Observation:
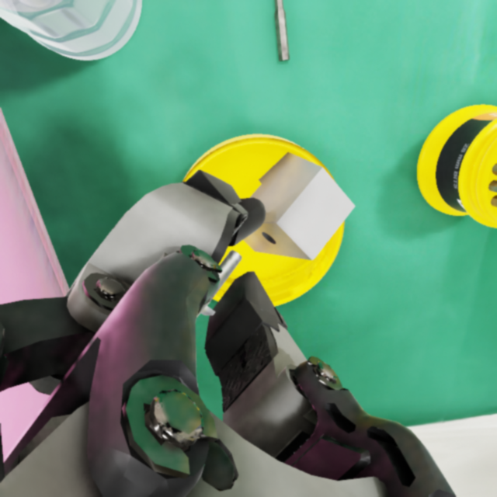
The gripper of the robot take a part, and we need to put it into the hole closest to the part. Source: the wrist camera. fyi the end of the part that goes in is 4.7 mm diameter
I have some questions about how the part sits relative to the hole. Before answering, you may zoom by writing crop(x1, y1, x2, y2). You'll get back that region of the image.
crop(200, 190, 310, 300)
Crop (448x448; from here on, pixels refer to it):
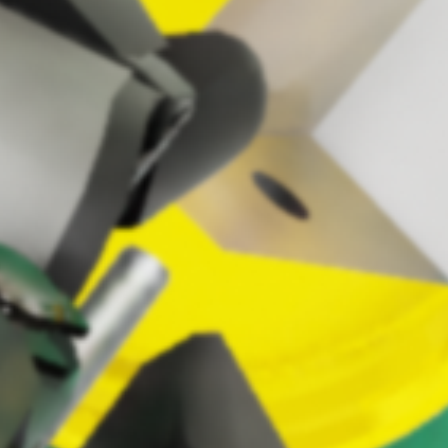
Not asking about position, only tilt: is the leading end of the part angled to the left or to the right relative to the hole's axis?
left
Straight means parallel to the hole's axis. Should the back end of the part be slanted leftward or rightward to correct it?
It should be slanted leftward.
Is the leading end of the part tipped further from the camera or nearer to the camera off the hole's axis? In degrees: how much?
1 deg nearer
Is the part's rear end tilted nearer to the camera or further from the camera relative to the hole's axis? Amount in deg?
1 deg further
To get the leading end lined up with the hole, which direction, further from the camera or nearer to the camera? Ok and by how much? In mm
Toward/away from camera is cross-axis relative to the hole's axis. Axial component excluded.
2 mm further
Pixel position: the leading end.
[150, 258]
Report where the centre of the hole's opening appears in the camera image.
[280, 196]
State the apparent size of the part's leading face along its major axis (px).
57
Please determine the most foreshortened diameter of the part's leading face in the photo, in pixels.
10
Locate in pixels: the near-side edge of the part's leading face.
[153, 254]
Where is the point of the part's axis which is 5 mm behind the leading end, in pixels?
[114, 307]
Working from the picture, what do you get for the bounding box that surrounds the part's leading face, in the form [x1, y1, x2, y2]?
[127, 241, 174, 276]
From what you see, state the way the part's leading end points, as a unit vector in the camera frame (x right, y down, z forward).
[0.58, -0.79, 0.19]
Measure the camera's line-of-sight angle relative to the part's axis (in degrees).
81
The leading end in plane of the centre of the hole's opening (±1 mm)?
no
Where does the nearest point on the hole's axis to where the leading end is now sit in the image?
[194, 300]
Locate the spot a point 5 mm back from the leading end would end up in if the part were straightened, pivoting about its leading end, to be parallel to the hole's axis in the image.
[112, 304]
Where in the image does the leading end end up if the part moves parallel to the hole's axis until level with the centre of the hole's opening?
[238, 154]
